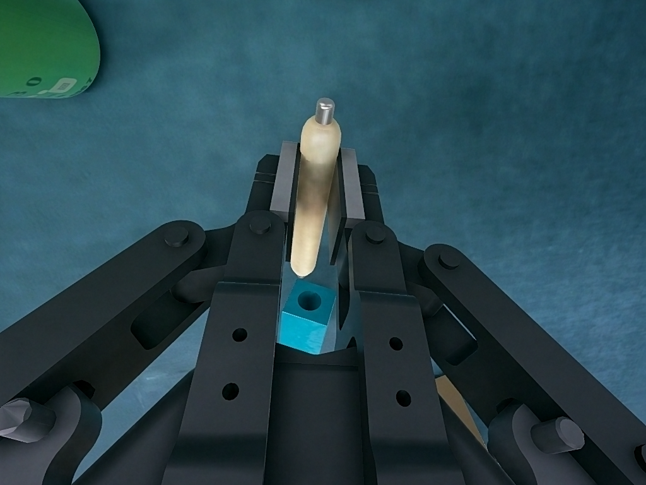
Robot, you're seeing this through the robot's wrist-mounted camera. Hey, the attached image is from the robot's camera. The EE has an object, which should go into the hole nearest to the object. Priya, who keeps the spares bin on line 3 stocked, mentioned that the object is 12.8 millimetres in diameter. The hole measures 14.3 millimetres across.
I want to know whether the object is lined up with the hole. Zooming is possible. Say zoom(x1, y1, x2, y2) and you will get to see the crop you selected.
zoom(220, 200, 370, 350)
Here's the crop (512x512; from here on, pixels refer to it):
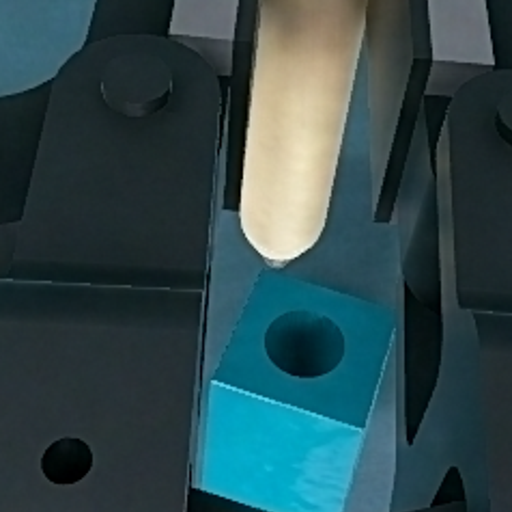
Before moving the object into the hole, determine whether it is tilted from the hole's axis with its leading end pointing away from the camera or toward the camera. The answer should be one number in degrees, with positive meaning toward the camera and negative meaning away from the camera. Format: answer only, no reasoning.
-9
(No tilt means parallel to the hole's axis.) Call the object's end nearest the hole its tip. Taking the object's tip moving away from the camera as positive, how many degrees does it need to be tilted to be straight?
-9°
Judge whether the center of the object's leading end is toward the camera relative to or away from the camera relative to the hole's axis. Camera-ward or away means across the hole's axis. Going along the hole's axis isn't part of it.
toward
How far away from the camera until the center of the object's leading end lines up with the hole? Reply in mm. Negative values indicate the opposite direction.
2.9
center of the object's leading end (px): x=276, y=260
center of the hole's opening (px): x=304, y=343
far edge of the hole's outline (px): x=309, y=310
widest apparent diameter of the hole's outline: 81 px
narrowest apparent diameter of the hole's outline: 67 px
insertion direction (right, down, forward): [-0.14, 0.72, 0.68]
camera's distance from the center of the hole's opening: 18.9 cm
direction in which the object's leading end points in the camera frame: [-0.13, 0.60, 0.79]
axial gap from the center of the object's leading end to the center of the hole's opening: 24.5 mm
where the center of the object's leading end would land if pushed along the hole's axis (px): x=263, y=350
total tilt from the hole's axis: 9°
